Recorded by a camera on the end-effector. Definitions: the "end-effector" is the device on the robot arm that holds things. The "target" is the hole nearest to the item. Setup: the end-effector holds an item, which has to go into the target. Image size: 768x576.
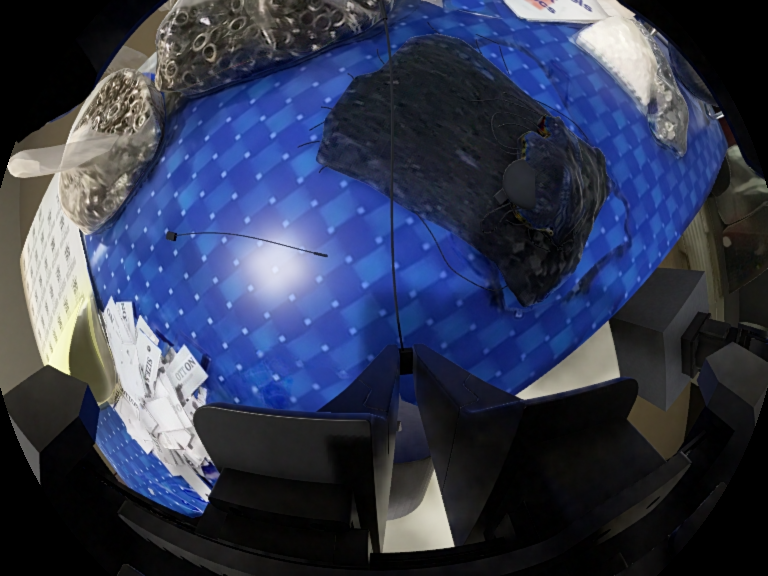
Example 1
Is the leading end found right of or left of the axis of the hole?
Right
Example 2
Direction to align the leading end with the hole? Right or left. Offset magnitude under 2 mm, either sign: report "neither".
Left
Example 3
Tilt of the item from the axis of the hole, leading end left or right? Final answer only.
Right
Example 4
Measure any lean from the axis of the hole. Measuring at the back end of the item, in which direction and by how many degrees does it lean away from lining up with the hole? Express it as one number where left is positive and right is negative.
+8°
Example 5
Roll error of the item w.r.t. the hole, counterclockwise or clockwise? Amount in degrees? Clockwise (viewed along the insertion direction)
6° counterclockwise
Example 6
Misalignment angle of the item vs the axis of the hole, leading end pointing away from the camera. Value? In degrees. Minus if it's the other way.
14
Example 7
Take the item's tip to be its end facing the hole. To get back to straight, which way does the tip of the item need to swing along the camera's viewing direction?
Toward the camera
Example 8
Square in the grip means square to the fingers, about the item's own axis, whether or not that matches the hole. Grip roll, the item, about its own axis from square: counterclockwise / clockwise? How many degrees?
5° counterclockwise
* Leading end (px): (404, 372)
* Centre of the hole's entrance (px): (386, 424)
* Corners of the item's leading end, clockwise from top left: (395, 371), (412, 369), (414, 374), (396, 376)
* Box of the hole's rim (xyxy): [372, 418, 401, 431]
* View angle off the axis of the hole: 56°
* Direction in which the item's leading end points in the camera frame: [0.02, 0.95, 0.32]
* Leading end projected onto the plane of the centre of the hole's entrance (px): (394, 425)
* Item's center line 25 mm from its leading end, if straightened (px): (415, 313)
